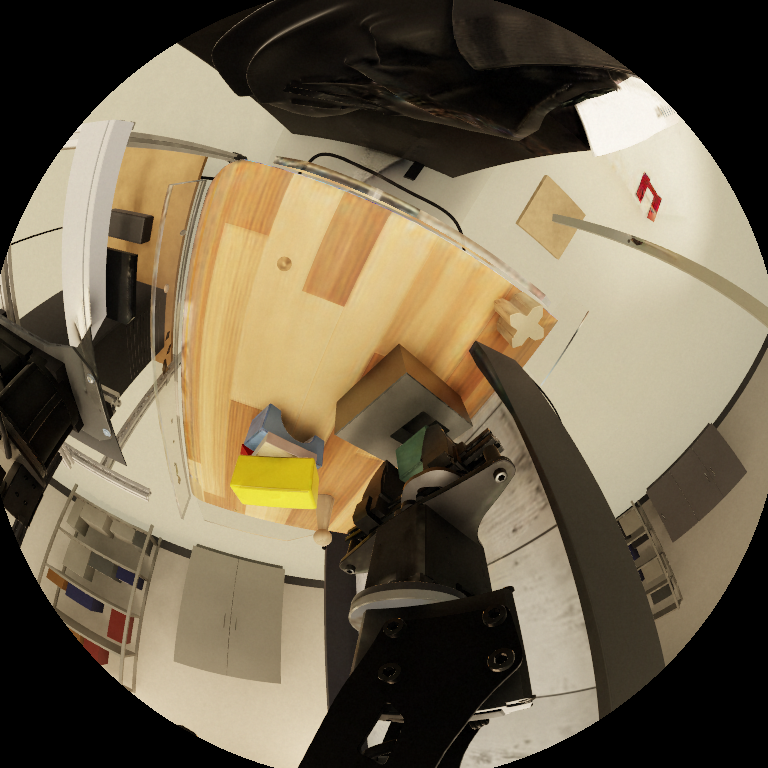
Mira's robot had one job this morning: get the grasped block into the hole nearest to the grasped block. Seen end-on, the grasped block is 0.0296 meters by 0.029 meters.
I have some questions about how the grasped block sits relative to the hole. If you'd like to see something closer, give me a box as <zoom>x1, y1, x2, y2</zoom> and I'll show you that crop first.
<zoom>340, 370, 470, 500</zoom>
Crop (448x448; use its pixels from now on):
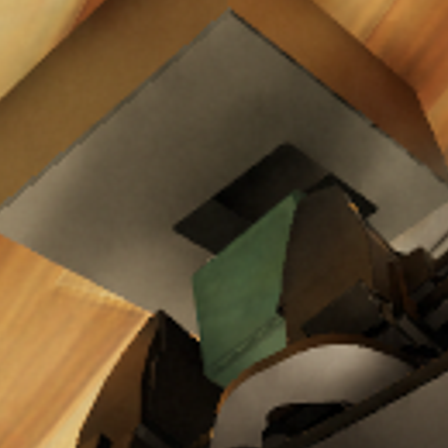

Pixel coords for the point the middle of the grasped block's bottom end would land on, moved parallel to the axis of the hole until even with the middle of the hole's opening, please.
(282, 244)

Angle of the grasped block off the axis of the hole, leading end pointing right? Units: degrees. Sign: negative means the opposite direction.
-2

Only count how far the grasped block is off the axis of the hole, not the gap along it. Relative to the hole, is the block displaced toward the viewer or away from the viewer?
Away from the viewer

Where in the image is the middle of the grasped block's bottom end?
(288, 267)

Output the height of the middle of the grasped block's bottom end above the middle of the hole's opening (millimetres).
6.3

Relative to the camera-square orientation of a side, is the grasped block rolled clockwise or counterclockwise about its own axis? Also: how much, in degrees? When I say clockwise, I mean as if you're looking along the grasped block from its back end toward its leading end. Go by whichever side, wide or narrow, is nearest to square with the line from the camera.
29° counterclockwise

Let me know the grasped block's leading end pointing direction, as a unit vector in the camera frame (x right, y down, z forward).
[-0.06, -0.43, 0.90]

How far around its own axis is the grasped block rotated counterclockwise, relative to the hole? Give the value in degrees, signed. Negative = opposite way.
-1

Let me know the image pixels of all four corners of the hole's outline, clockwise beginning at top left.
(169, 228), (286, 140), (381, 208), (269, 286)

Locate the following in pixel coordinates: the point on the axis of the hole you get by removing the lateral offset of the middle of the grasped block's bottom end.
(282, 242)

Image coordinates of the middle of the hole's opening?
(277, 219)

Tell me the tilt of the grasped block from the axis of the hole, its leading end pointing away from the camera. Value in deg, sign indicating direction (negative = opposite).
+12

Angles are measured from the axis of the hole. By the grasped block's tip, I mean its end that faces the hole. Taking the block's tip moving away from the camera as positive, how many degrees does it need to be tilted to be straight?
-12°
